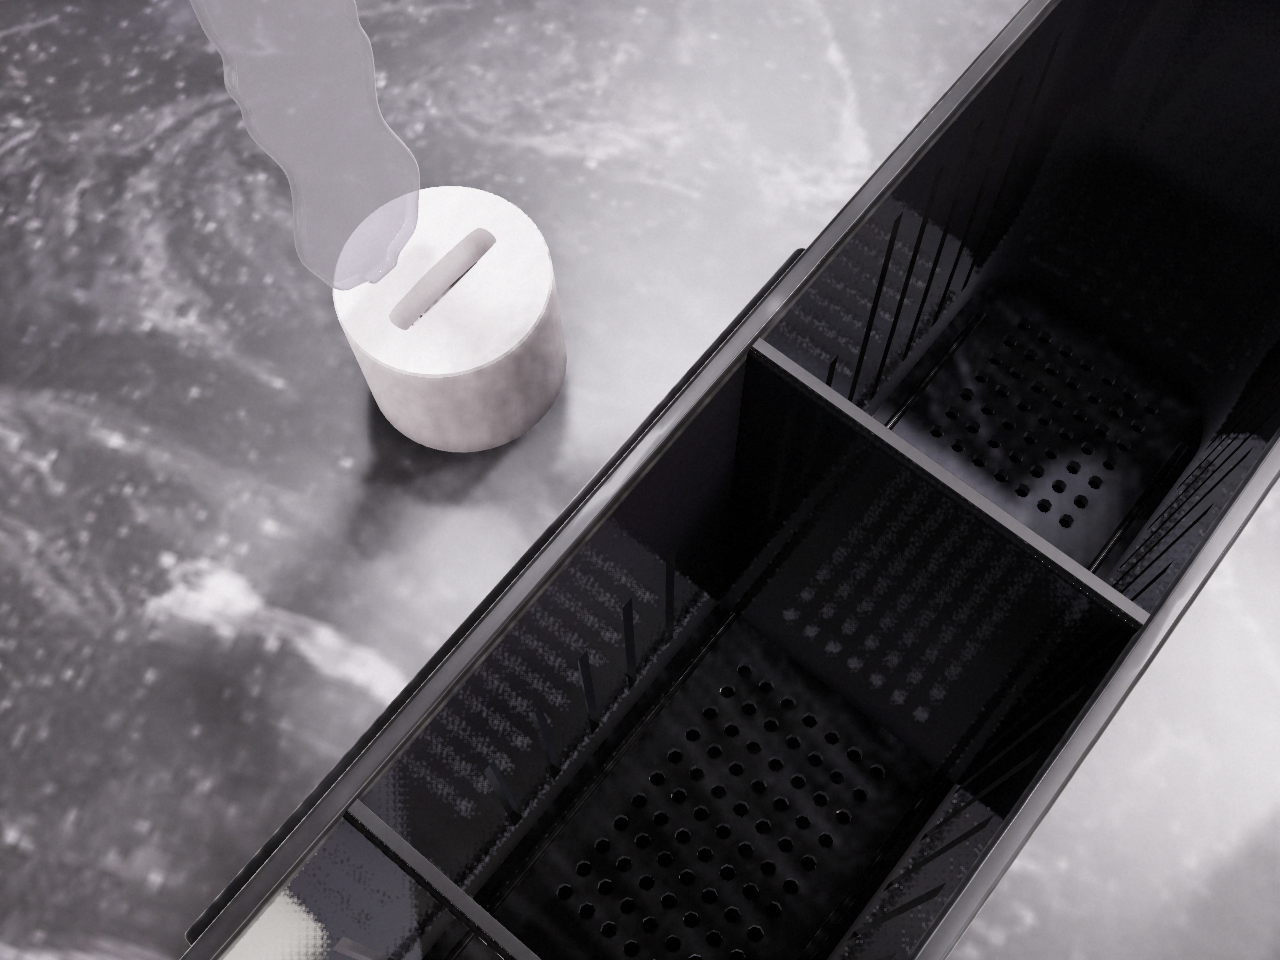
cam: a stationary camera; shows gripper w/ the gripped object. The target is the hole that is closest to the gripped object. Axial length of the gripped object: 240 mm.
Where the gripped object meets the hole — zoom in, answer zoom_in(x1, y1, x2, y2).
zoom_in(80, 0, 640, 560)
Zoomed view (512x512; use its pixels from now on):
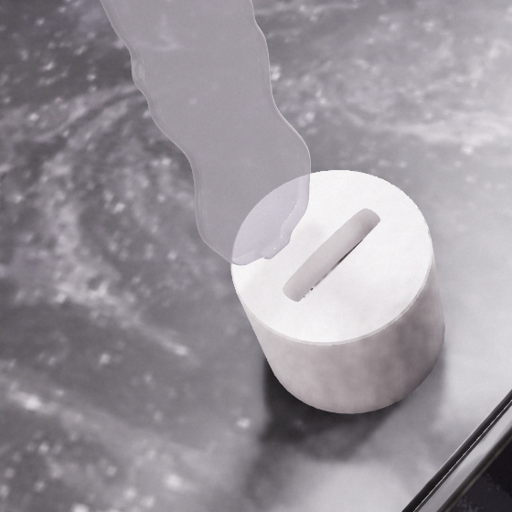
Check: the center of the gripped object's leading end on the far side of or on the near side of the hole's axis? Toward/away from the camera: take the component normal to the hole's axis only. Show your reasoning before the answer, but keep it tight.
Bottom at [277, 251], hole at [331, 253]
Gap along the axis ≈ 1.2 mm
Pushed straight in, it lands at [278, 254]
Its miss has a component of 15.4 px to the far side
Scale that way ≈ 4.17 px/mm
Offset = 15.4 / 4.17 = 3.7 mm
=> Far side
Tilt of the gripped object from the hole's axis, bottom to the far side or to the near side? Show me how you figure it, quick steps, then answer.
If it were straight, the gripped object would be seen about 33° from end-on
It's seen about 44° from end-on
Its top leans 44 - 33 = 11° to the far side, so its bottom points to the near side
=> Near side
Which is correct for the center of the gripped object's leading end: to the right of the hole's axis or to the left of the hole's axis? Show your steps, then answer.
Bottom at [277, 251], hole at [331, 253]
Gap along the axis ≈ 1.2 mm
Pushed straight in, it lands at [278, 254]
Its miss has a component of 50.2 px left
Scale that way ≈ 4.89 px/mm
Offset = 50.2 / 4.89 = 10.3 mm
=> Left
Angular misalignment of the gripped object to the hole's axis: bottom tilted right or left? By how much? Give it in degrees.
Right, 1°
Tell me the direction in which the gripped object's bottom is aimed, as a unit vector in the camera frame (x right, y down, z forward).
[0.12, 0.54, 0.83]
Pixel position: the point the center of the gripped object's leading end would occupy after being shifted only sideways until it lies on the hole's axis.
[330, 250]
